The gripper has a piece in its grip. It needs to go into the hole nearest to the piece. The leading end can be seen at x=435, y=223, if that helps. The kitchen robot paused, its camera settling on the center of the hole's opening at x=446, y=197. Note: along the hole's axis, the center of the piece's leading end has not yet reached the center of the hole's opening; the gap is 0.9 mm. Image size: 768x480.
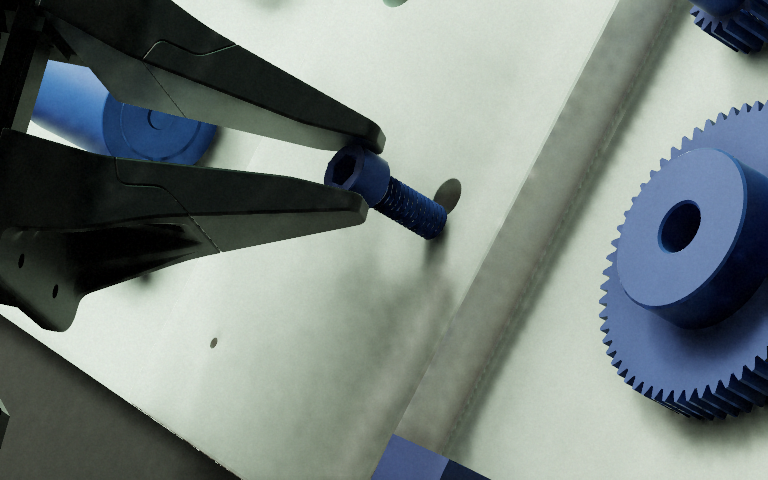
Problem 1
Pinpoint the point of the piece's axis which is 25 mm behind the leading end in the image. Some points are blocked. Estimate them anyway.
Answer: x=353, y=175
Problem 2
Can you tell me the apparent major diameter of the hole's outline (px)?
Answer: 42 px
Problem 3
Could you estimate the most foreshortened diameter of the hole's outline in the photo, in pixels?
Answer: 23 px
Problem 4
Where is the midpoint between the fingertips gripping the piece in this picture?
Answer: x=375, y=171
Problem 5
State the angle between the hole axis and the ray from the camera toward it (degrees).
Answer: 56°
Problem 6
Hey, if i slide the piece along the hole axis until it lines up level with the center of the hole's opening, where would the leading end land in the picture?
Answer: x=438, y=225
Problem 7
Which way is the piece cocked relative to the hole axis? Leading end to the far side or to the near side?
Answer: Far side
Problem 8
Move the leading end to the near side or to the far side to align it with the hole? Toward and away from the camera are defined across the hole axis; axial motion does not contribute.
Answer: Far side
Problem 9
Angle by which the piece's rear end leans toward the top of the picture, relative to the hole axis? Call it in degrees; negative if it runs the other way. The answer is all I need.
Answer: 1
